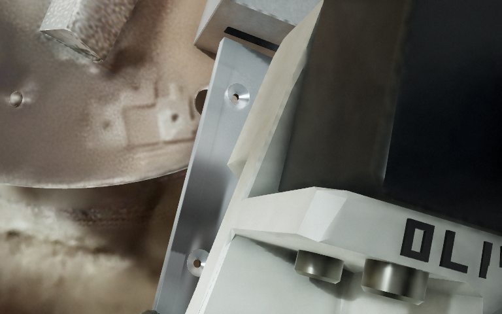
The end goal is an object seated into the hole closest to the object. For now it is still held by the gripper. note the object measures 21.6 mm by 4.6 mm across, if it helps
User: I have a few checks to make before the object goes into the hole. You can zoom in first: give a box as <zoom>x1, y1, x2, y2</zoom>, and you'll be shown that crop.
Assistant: <zoom>90, 0, 390, 300</zoom>
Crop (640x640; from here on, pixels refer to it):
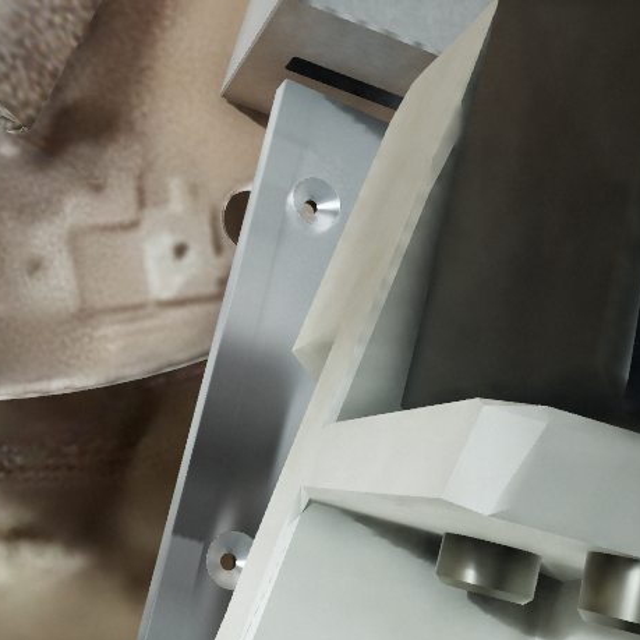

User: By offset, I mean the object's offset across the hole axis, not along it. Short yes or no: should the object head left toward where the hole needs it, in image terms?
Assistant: No

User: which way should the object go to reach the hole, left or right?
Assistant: right

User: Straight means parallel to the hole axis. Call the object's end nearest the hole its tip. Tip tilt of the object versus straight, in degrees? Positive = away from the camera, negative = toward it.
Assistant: +18°

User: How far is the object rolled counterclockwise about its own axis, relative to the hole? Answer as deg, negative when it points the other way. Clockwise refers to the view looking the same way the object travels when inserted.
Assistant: -7

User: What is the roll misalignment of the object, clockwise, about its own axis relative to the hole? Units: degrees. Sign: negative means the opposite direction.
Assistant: 7

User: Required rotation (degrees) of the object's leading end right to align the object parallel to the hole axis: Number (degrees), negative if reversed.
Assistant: 4

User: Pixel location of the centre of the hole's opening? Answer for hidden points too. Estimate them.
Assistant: (357, 88)

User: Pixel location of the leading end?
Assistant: (334, 105)

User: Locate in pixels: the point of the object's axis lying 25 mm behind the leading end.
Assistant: (306, 226)

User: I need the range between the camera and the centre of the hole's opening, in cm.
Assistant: 20.9 cm

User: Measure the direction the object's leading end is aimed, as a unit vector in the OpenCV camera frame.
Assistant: [0.19, -0.91, 0.36]

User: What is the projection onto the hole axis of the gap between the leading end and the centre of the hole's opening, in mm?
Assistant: 4 mm

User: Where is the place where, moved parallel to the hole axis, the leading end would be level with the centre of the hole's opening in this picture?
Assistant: (341, 82)

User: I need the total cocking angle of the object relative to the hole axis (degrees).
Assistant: 18 degrees
